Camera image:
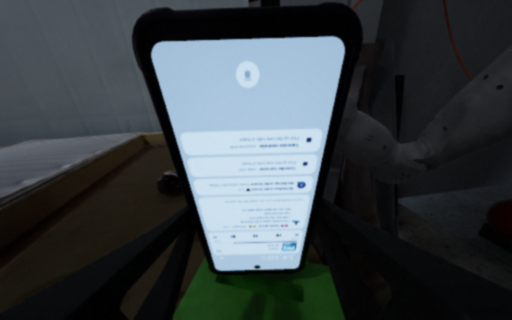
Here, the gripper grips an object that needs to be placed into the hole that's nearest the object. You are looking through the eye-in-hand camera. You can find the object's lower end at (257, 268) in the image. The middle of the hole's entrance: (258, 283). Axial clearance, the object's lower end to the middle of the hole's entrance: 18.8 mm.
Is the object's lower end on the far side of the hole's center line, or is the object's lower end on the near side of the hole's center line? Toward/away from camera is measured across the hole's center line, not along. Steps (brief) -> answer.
Leading end at (257, 268), hole at (258, 283)
Gap along the axis ≈ 18.8 mm
Pushed straight in, it lands at (258, 281)
Its miss has a component of 1.9 px to the far side
Scale that way ≈ 1.17 px/mm
Offset = 1.9 / 1.17 = 1.6 mm
Answer: far side
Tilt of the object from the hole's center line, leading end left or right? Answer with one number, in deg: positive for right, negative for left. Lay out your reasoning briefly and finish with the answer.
Leading end at (257, 268)
50 mm back along its center line: (255, 233)
If it were straight, that would be at (254, 226)
The difference has a component of 0.8 px right
At about 1.32 px/mm, that's 0.8 / 1.32 = 0.6 mm
Its top leans asin(0.6 / 50) = 1° that way, so its leading end points left
Answer: -1
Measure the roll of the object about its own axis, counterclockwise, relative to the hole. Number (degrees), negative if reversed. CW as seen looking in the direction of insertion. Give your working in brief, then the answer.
Across its leading end, its midline runs from (220, 269) to (295, 267)
Matched to the hole, that would run from (222, 260) to (296, 277)
So it's rolled about 13° counterclockwise
Answer: 13
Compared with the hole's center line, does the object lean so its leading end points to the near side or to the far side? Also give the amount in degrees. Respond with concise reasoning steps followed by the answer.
Leading end at (257, 268)
50 mm back along its center line: (255, 233)
If it were straight, that would be at (254, 226)
The difference has a component of 7.4 px to the near side
At about 1.04 px/mm, that's 7.4 / 1.04 = 7.1 mm
Its top leans asin(7.1 / 50) = 8° that way, so its leading end points to the far side
Answer: far side, 8 degrees
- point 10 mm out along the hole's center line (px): (257, 276)
